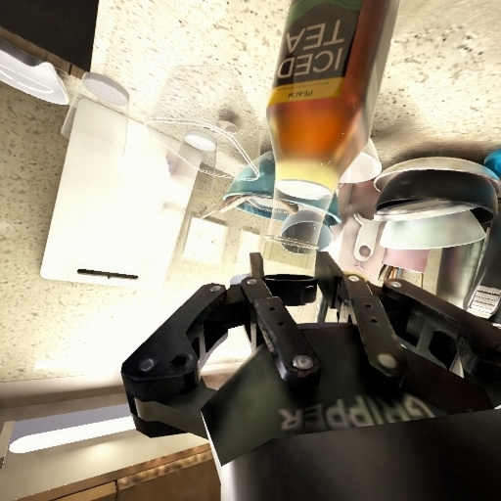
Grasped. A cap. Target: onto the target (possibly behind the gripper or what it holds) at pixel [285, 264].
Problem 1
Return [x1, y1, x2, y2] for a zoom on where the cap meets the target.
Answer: [250, 240, 350, 340]
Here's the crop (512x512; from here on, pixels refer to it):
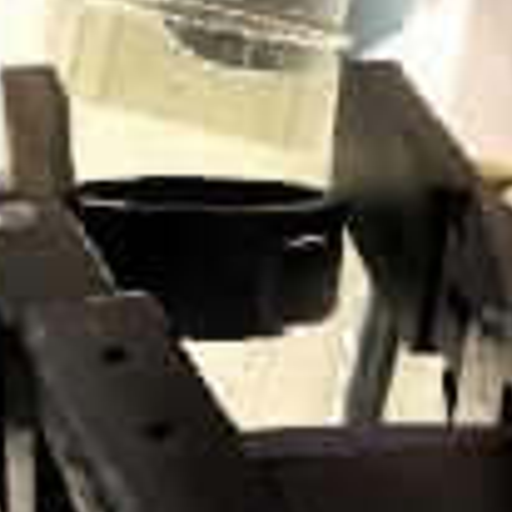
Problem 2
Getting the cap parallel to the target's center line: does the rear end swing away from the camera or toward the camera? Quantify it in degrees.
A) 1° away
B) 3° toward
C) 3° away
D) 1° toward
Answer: B
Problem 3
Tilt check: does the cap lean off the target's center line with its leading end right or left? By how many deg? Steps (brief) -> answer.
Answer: Leading end at (195, 190)
10 mm back along its center line: (194, 266)
If it were straight, that would be at (178, 264)
The difference has a component of 16.1 px right
At about 7.63 px/mm, that's 16.1 / 7.63 = 2.1 mm
Its rear end leans asin(2.1 / 10) = 12° that way, so its leading end points left
Answer: 12° left
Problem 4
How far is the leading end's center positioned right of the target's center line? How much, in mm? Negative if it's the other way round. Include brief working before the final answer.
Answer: Leading end at (195, 190), target at (183, 125)
Gap along the axis ≈ 8.1 mm
Pushed straight on, it lands at (208, 131)
Its miss has a component of 25.4 px right
Scale that way ≈ 7.55 px/mm
Offset = 25.4 / 7.55 = 3.4 mm
Answer: +3.4
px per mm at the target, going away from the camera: 0.1
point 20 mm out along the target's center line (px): (150, 270)
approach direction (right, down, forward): [0.23, -0.97, 0.01]
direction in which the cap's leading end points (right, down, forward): [0.01, -1.00, -0.01]
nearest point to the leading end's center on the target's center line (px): (170, 183)
